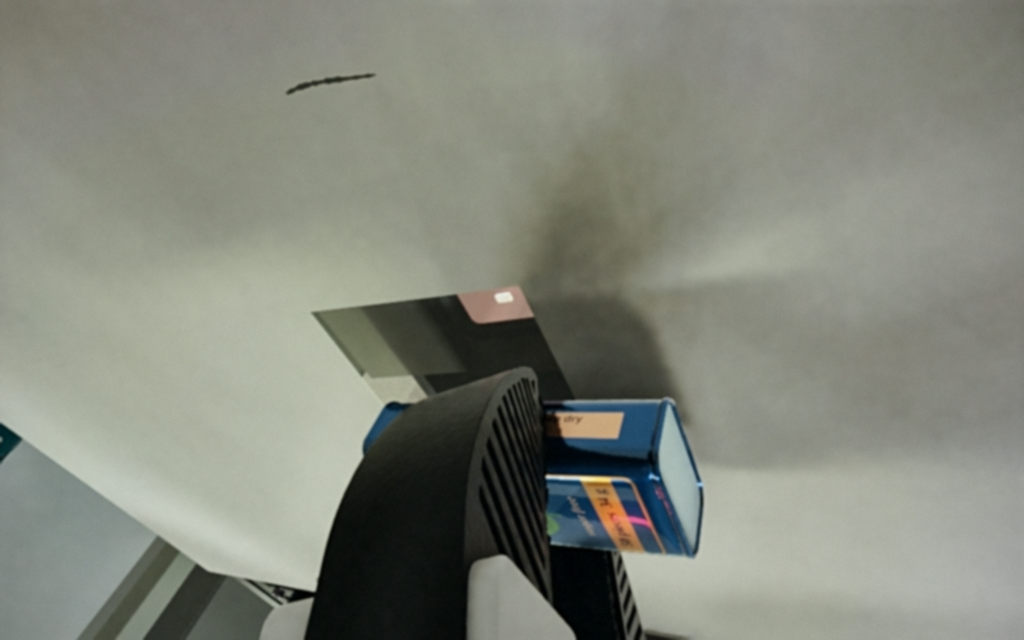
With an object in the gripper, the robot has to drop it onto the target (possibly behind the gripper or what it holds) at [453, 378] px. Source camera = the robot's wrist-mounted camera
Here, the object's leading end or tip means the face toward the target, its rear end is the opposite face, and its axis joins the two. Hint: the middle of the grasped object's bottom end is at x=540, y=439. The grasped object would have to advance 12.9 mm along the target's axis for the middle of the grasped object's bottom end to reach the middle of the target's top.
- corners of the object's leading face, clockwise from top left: x=393, y=396, x=671, y=392, x=704, y=487, x=449, y=471
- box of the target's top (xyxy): [308, 283, 599, 444]
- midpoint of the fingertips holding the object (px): x=534, y=450
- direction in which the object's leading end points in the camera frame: [0.32, -0.67, 0.67]
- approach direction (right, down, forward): [0.31, -0.67, 0.67]
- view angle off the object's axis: 58°
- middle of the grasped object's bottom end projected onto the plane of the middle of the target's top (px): x=552, y=402

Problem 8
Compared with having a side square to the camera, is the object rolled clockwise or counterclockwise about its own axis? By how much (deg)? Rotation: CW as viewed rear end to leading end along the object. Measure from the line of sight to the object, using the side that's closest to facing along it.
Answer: counterclockwise, 33°

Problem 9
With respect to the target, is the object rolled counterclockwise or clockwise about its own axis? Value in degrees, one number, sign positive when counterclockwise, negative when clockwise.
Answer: 0

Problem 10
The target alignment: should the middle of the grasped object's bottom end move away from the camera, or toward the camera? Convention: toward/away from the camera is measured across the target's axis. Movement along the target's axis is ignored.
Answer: away

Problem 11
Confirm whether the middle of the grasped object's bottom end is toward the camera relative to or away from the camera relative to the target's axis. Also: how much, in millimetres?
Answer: toward, 8.7 mm
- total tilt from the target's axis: 0°
